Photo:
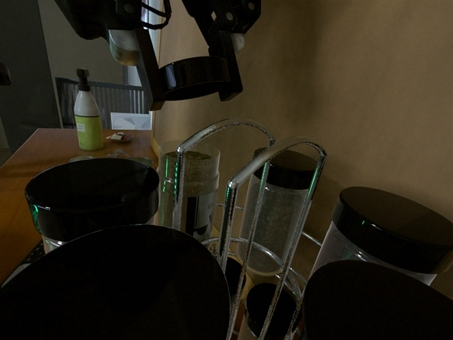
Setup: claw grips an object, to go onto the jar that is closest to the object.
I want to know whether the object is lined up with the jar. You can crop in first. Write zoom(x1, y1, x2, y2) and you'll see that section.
zoom(130, 50, 290, 210)
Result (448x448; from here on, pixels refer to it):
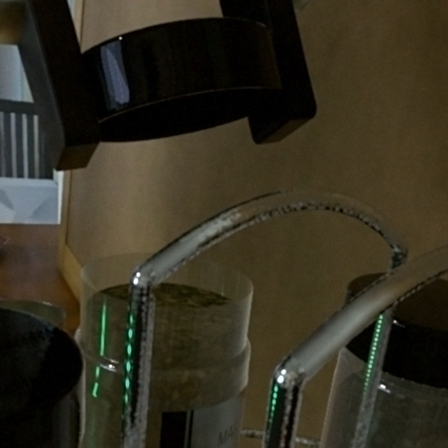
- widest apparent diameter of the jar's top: 157 px
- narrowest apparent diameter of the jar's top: 56 px
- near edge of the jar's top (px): (164, 339)
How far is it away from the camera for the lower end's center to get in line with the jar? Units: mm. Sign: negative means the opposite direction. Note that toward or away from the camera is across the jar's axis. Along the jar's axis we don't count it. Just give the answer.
-6.5
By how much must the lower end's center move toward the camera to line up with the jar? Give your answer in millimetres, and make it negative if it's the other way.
6.5
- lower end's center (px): (185, 117)
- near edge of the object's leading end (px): (178, 95)
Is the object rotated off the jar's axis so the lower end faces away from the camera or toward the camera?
toward
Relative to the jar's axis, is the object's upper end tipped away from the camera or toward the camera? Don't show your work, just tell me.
away
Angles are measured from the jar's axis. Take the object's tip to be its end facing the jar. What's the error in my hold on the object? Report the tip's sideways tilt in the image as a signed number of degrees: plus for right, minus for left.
18°
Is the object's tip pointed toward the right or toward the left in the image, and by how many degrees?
Toward the right, 18°
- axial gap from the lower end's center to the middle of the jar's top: 42.6 mm
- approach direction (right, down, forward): [-0.13, 0.91, 0.39]
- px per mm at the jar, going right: 4.3
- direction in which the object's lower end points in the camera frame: [0.21, 0.96, 0.20]
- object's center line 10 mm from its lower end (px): (174, 70)
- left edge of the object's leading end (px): (82, 138)
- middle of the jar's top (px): (167, 307)
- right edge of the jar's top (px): (244, 313)
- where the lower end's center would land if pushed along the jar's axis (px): (171, 298)
